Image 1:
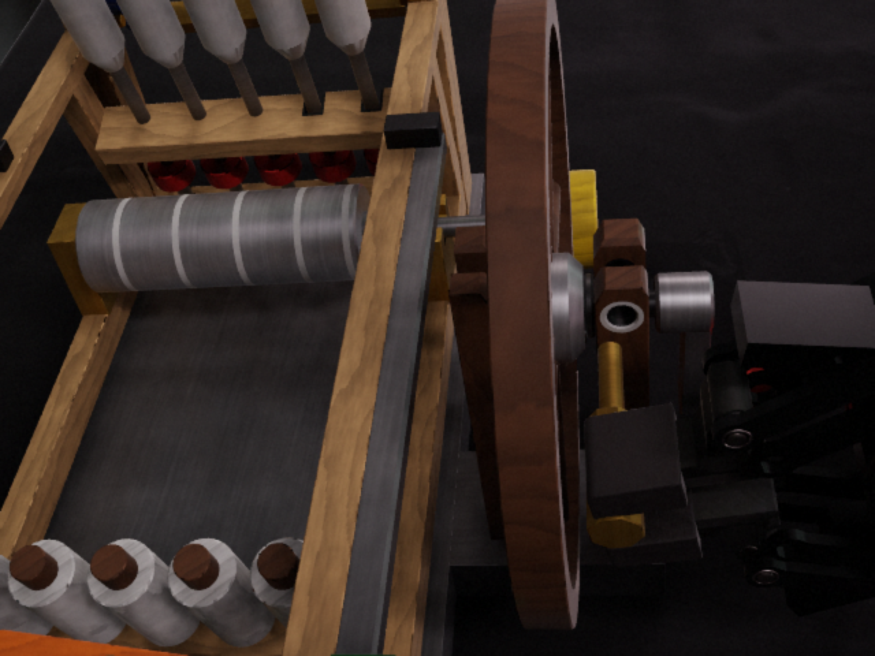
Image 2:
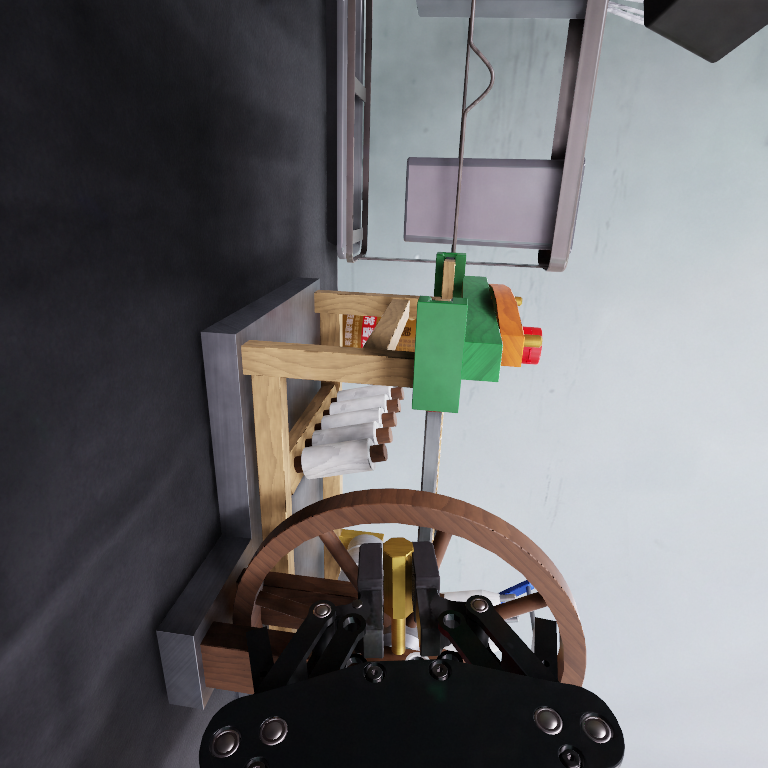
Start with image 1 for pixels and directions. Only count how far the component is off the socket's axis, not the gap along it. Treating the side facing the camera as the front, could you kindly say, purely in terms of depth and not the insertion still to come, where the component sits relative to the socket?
Behind it

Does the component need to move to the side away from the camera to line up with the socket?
No

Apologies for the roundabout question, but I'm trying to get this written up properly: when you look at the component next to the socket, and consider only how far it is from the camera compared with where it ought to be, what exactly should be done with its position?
Move it closer to the camera

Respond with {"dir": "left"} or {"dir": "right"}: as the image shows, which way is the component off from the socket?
{"dir": "left"}
